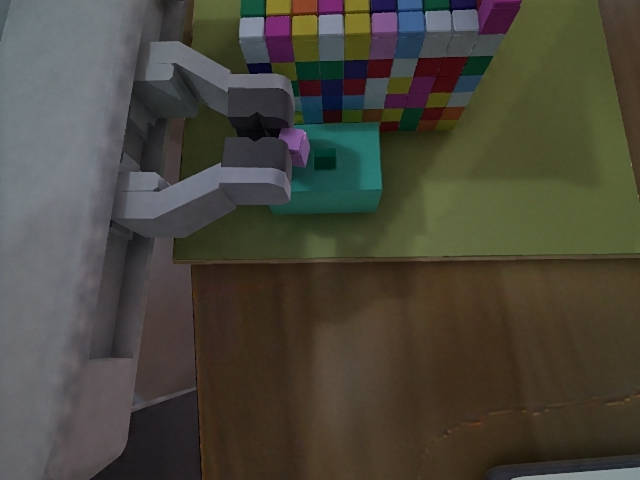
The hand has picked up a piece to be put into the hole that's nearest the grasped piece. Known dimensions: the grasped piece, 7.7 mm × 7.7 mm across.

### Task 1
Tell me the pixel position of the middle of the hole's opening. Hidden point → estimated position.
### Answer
(324, 158)

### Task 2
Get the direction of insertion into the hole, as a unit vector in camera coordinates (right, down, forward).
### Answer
[0.04, 0.24, 0.97]

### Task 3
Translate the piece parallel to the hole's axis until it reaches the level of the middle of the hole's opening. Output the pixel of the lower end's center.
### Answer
(300, 171)

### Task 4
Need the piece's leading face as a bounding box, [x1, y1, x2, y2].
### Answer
[282, 143, 310, 167]

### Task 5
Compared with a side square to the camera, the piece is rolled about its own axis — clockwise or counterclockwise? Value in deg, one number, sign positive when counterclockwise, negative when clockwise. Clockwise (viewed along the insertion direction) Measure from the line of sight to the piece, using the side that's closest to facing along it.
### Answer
-31

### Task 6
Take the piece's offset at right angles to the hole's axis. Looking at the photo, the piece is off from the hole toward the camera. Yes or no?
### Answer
Yes

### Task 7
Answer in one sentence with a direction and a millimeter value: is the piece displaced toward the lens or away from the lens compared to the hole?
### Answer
It is displaced 3.6 mm toward the lens.

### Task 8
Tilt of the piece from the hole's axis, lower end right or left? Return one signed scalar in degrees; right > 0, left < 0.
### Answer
4

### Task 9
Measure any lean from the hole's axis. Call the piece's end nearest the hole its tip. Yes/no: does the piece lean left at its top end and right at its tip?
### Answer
yes

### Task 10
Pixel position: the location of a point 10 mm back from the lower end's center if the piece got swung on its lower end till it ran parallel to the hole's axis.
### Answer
(293, 141)

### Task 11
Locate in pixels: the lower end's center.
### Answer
(296, 155)

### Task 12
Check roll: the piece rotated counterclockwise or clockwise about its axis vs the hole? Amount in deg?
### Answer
12° clockwise

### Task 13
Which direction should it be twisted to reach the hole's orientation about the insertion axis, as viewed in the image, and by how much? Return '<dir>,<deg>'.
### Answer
counterclockwise,12

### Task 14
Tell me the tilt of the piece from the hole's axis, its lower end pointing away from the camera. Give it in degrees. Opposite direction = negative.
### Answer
-1

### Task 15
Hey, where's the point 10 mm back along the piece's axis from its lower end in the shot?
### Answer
(290, 141)

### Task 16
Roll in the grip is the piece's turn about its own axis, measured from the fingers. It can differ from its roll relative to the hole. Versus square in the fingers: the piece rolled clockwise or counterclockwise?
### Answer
clockwise

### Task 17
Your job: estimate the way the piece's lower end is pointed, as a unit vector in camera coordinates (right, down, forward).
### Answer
[0.12, 0.25, 0.96]

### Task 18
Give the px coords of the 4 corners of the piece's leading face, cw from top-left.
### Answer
(287, 143), (310, 146), (305, 167), (282, 164)

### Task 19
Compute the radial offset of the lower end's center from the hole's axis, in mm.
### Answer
10.0
